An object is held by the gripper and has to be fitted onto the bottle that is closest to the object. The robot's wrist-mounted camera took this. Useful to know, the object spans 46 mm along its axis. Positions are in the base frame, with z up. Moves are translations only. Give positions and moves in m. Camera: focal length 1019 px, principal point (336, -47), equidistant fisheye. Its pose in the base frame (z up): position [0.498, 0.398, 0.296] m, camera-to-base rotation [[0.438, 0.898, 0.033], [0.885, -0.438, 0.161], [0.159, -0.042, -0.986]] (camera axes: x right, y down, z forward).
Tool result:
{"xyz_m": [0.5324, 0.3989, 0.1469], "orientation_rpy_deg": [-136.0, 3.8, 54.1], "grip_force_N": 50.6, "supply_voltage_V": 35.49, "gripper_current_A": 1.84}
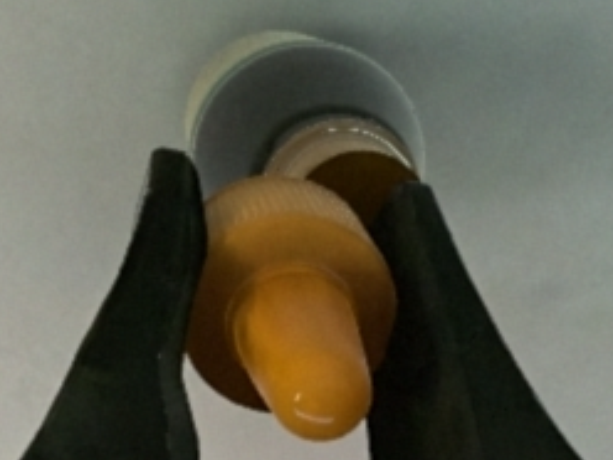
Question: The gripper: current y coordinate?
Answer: 0.3989 m
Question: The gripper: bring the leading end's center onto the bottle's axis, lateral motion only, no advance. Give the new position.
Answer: [0.5375, 0.4157, 0.1469]
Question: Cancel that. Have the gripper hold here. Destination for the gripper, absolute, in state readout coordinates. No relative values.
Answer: [0.5324, 0.3989, 0.1469]
